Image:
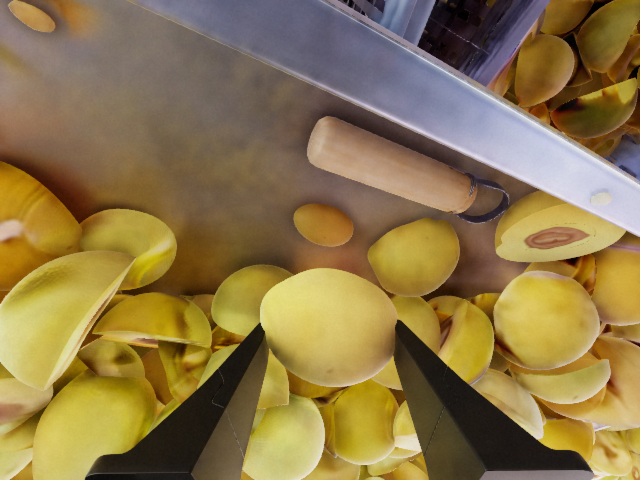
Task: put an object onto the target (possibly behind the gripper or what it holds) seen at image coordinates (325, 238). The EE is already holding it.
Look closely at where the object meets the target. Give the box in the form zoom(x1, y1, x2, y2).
zoom(240, 170, 460, 390)
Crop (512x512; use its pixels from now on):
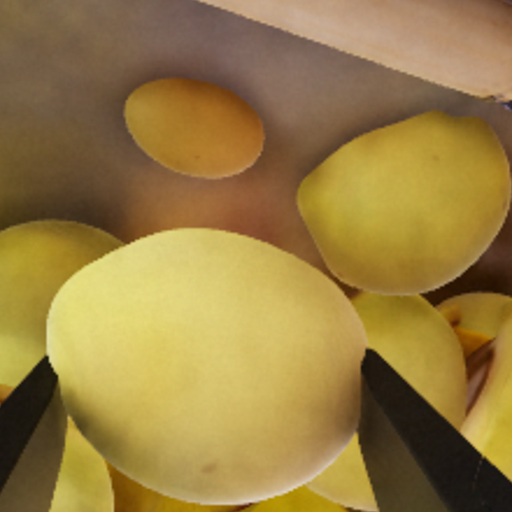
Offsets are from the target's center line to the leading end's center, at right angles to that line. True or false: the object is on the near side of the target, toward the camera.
False
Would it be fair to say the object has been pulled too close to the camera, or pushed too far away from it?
pushed
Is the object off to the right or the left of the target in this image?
The left
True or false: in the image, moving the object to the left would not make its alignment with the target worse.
False
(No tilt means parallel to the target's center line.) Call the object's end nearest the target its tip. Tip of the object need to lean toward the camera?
Yes
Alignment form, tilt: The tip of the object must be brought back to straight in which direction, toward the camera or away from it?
The tip must be brought back 15° toward the camera.
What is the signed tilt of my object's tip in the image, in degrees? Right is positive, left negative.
3°
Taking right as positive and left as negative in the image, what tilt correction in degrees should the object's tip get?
-3°
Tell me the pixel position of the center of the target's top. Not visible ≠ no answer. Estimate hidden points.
(200, 158)
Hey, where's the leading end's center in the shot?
(210, 351)
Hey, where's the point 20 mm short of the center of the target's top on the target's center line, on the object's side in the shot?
(210, 217)
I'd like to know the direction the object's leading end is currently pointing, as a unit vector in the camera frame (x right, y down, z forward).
[-0.03, -0.51, 0.86]
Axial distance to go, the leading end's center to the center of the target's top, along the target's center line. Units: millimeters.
53.3 mm
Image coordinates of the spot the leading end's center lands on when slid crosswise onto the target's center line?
(230, 338)
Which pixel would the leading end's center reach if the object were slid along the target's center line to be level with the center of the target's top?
(183, 171)
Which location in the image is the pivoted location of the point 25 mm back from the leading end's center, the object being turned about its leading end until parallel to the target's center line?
(227, 469)
